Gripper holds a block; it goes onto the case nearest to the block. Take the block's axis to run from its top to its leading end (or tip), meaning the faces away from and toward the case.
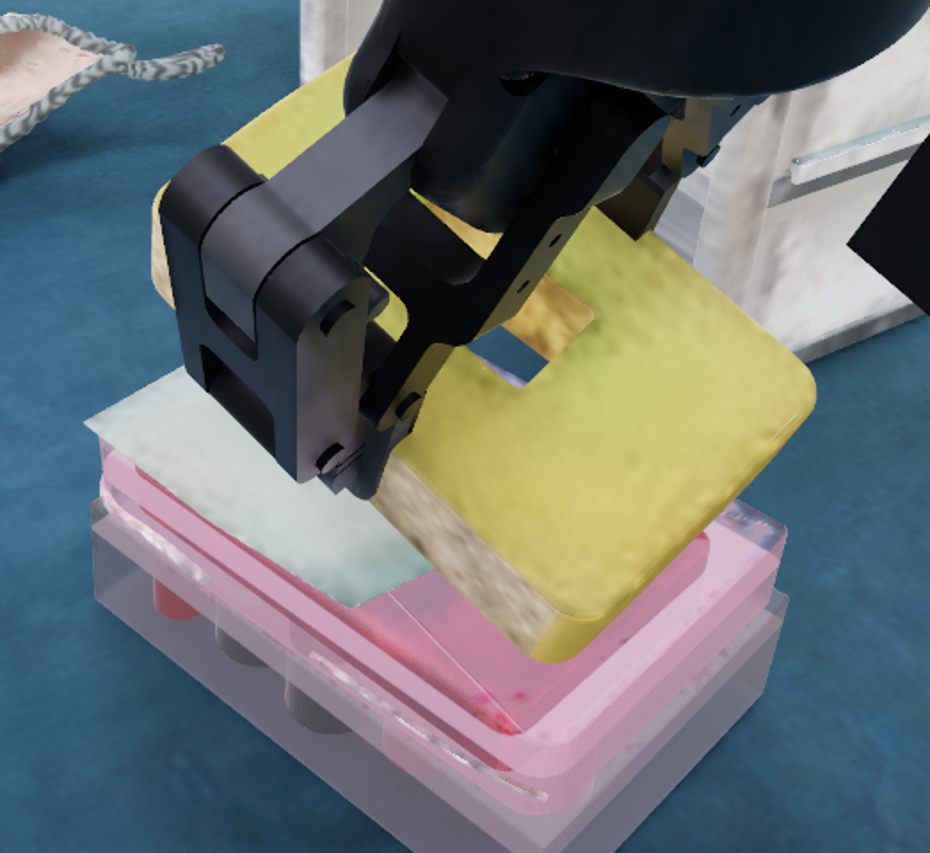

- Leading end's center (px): (461, 361)
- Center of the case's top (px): (423, 474)
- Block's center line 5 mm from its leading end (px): (466, 349)
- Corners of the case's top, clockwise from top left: (71, 425), (334, 271), (794, 525), (549, 761)
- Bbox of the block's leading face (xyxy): [131, 92, 786, 684]
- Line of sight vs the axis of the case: 48°

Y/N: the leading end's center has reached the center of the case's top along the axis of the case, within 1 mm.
No
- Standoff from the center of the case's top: 29 mm
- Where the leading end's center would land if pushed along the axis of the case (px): (452, 474)
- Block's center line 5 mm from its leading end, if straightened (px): (462, 341)

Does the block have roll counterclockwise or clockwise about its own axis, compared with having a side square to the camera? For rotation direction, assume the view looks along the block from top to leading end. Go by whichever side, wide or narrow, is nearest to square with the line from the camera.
Clockwise

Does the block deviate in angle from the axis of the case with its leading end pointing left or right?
Left

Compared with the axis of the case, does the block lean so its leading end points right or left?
Left

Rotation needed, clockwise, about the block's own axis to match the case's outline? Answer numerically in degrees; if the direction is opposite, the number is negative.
-1

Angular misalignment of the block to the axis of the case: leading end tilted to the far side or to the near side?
Far side

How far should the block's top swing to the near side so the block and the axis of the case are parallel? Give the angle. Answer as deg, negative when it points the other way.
-22

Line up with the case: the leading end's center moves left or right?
Left

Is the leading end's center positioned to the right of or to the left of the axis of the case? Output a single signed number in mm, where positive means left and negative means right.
-6
